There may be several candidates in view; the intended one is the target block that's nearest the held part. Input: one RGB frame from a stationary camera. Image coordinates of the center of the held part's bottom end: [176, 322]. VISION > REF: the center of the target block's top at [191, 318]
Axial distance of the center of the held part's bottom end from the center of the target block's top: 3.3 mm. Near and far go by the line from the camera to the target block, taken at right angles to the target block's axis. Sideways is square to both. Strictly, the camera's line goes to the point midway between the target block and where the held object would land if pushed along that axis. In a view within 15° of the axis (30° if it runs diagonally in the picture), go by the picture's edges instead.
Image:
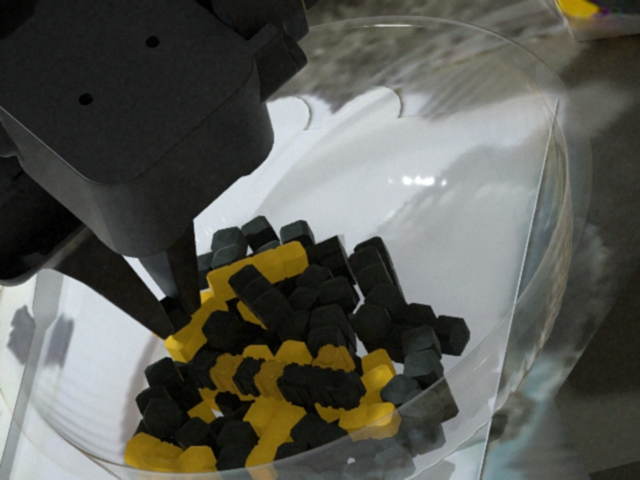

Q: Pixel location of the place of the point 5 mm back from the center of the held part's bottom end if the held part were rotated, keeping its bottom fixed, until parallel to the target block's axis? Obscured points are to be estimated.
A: [169, 310]
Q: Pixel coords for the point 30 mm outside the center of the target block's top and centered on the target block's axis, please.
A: [145, 245]
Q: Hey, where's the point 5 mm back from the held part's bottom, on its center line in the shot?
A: [167, 310]
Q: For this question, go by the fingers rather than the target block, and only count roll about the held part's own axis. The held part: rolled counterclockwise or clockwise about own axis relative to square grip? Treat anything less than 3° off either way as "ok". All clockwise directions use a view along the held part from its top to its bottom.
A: clockwise
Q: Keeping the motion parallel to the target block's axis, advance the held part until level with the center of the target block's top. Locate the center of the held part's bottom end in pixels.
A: [181, 330]
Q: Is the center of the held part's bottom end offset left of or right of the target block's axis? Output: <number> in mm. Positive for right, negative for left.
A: -4.1
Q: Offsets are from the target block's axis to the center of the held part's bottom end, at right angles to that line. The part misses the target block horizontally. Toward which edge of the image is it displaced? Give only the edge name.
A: left
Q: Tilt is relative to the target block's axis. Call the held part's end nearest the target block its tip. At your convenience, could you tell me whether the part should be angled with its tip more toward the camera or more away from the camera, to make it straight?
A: Away
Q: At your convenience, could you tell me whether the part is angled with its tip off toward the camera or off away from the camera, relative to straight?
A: Toward
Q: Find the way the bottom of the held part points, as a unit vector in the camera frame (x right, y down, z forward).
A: [0.45, 0.72, 0.53]
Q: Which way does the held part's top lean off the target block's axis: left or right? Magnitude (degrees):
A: left, 2°
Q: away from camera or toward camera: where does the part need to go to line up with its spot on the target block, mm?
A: away from camera, 2.4 mm
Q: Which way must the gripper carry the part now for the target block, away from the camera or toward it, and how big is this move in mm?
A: Away from the camera, 2.4 mm.
